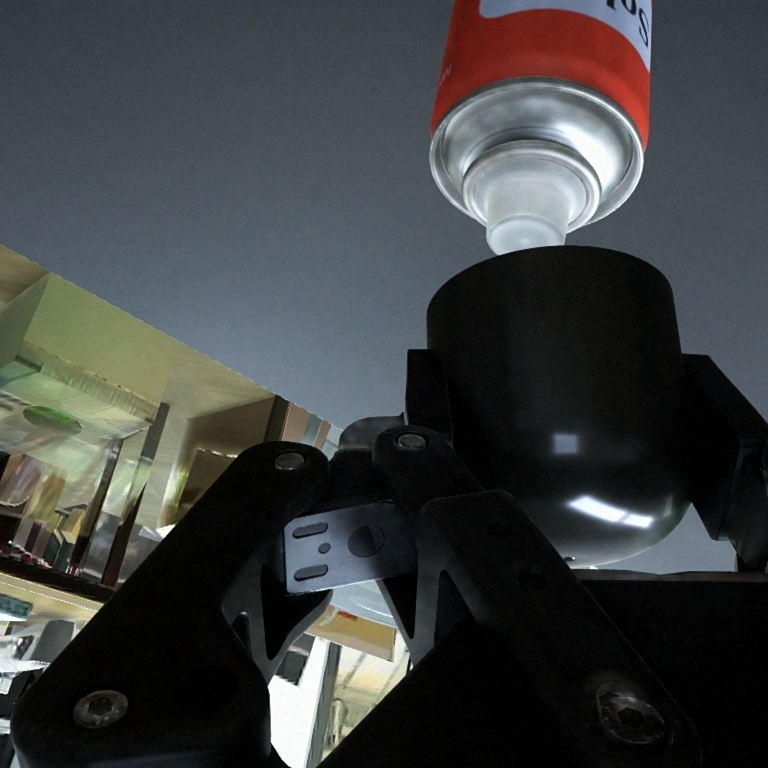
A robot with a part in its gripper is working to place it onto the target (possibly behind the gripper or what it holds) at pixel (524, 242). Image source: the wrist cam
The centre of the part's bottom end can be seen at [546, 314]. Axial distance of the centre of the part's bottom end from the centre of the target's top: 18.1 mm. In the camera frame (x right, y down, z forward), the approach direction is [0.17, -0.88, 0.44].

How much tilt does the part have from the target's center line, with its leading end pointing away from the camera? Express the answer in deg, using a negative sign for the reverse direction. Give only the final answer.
-2
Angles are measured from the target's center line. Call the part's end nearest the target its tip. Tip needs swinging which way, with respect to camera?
Away from the camera.
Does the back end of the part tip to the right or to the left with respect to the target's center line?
Right
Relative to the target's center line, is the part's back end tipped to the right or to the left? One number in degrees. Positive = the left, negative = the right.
-8
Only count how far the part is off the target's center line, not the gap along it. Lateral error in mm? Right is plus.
6.4 mm
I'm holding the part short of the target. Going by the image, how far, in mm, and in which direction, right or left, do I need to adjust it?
6.4 mm, left
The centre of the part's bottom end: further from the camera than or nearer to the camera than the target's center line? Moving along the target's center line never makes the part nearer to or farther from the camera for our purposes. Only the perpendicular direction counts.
Further
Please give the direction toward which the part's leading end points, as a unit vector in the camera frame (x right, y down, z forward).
[0.02, -0.90, 0.43]
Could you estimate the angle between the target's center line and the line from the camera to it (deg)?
52
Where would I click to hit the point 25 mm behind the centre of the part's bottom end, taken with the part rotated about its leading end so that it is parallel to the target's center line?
[537, 418]
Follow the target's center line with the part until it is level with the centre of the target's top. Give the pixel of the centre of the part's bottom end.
[552, 247]
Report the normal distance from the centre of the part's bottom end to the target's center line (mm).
6.4
